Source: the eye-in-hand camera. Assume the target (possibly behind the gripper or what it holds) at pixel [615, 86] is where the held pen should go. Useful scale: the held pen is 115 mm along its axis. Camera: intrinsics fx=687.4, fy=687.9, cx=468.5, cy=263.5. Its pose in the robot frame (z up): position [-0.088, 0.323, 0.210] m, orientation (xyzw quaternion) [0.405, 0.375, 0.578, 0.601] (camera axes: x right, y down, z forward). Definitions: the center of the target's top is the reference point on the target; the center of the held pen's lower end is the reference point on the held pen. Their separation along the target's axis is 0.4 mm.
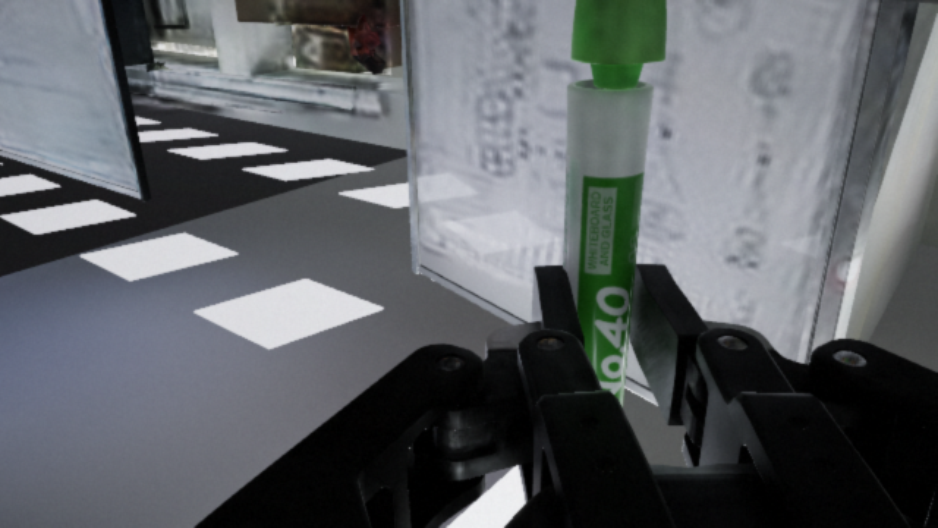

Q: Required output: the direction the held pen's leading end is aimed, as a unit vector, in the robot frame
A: [0.00, 0.00, -1.00]
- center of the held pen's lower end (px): (610, 84)
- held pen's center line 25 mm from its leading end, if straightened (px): (603, 195)
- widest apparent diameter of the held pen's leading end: 87 px
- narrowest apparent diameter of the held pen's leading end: 13 px
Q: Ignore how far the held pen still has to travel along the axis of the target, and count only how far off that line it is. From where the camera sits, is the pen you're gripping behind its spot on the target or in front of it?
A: Behind
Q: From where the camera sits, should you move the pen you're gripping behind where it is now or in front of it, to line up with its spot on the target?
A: In front
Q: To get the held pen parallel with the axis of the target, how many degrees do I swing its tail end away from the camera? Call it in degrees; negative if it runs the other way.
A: 0
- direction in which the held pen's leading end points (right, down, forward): [-0.02, -0.92, -0.39]
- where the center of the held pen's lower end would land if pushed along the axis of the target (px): (610, 81)
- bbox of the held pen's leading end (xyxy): [567, 78, 654, 90]
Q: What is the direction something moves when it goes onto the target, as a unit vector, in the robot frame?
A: [0.00, 0.00, -1.00]
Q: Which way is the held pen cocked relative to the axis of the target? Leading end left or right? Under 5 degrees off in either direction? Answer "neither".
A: neither
